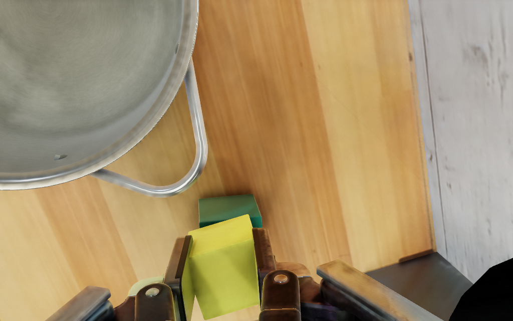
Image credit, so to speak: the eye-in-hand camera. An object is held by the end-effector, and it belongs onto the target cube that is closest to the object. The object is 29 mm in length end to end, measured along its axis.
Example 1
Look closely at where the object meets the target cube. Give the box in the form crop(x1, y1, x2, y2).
crop(160, 171, 310, 321)
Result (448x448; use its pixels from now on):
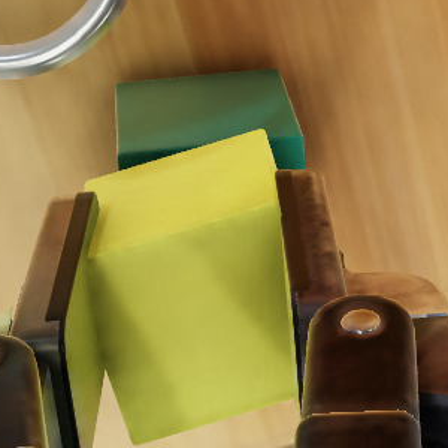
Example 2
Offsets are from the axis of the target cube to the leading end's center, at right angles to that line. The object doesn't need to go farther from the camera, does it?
Yes, it does.
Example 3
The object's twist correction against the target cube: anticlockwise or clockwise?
The twist correction is clockwise.
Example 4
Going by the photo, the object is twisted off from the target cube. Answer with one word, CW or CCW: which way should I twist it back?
CW
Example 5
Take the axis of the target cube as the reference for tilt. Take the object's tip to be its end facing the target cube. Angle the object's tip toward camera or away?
toward
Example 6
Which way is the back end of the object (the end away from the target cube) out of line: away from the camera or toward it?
Toward it
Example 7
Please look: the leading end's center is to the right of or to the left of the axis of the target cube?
Left
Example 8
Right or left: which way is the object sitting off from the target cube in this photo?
left
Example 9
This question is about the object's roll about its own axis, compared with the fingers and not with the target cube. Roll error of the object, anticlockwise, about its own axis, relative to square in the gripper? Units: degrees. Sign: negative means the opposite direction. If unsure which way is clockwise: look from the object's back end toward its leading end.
11.1
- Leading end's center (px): (201, 235)
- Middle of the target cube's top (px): (216, 228)
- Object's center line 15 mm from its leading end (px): (202, 279)
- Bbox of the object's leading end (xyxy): [84, 126, 314, 342]
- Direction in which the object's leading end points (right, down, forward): [-0.08, -0.22, 0.97]
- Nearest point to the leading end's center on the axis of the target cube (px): (218, 237)
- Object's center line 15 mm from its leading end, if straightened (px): (209, 287)
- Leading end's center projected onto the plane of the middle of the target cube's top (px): (199, 227)
